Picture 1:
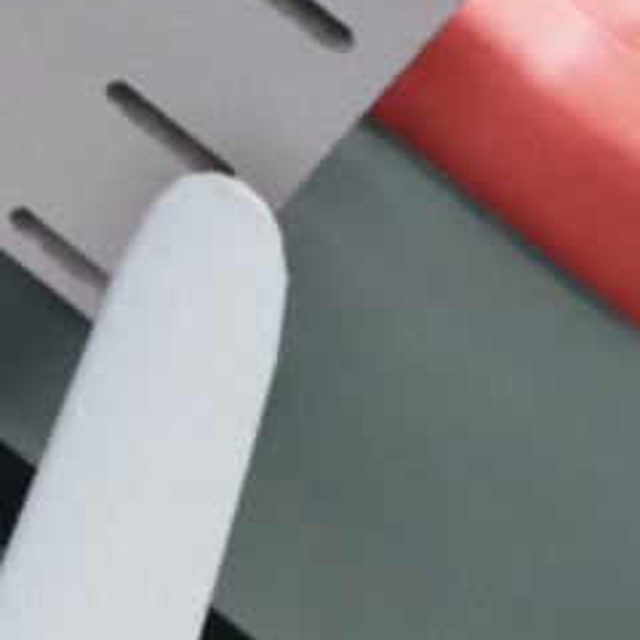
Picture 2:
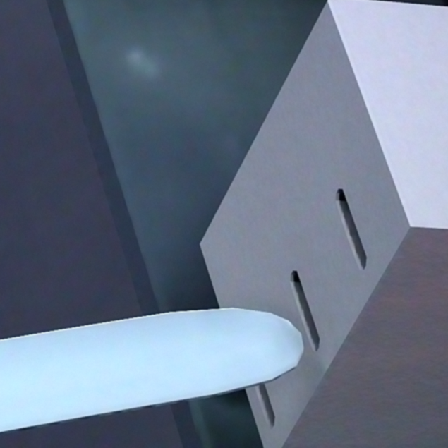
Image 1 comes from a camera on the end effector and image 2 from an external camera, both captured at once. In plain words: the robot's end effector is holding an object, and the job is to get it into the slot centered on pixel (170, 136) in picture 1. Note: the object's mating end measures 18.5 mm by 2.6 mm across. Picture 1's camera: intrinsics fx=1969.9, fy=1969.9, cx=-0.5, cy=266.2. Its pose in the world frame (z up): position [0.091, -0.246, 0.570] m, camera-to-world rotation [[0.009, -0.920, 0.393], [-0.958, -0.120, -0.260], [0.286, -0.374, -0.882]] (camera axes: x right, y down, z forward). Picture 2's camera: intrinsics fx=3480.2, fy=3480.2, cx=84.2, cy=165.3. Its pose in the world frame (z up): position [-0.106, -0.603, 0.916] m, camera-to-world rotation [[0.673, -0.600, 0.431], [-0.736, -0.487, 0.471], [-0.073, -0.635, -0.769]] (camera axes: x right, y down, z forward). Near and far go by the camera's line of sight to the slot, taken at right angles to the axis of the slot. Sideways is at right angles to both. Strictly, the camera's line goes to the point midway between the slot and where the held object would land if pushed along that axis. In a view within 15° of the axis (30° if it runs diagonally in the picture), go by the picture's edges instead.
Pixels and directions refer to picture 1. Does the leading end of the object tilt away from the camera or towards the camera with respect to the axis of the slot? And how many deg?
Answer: Towards, 5°
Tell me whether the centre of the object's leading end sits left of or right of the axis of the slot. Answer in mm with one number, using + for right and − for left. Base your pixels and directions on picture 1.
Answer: 10.2
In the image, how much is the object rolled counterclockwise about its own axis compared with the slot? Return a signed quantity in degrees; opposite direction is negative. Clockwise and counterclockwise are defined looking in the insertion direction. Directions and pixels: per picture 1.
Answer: 1
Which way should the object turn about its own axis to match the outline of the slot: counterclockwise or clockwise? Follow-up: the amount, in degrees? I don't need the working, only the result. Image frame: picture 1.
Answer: Clockwise, 1°
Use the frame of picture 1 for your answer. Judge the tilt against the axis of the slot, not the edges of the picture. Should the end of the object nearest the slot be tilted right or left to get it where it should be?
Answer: right
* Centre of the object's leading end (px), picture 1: (236, 187)
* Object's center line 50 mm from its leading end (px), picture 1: (141, 483)
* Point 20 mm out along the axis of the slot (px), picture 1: (112, 210)
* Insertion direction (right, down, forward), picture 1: [0.40, -0.48, 0.78]
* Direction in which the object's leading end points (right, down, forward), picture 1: [0.28, -0.62, 0.73]
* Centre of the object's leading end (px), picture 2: (299, 337)
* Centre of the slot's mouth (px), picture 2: (304, 310)
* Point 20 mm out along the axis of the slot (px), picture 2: (212, 306)
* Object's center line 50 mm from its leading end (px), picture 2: (69, 375)
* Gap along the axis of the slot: 5.5 mm
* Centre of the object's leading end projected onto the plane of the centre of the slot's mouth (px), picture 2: (324, 338)
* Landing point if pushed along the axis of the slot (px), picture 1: (250, 167)
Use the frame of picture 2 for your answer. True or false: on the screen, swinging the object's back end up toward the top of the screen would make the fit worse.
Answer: False
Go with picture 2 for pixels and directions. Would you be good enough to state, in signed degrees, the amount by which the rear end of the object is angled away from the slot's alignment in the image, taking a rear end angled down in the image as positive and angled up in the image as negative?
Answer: +11°
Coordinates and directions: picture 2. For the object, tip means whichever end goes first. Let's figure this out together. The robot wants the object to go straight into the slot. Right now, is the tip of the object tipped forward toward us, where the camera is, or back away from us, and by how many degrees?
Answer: Back away from us, 4 degrees.
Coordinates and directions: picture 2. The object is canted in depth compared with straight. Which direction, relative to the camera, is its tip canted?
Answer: Away from the camera
